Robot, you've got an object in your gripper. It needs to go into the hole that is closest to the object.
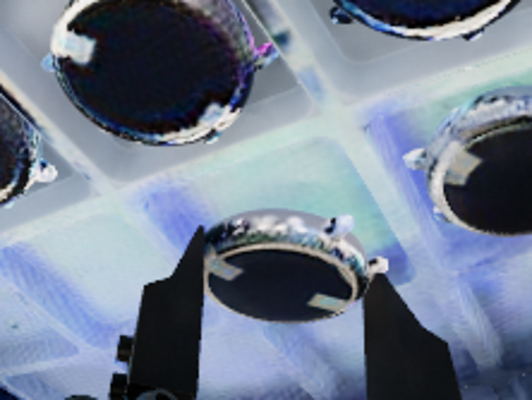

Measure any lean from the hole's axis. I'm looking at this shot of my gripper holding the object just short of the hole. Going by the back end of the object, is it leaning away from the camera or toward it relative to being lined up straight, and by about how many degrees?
Away from the camera, 5°
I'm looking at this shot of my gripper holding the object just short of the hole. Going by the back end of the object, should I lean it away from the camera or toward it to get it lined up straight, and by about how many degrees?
Toward the camera, 5°
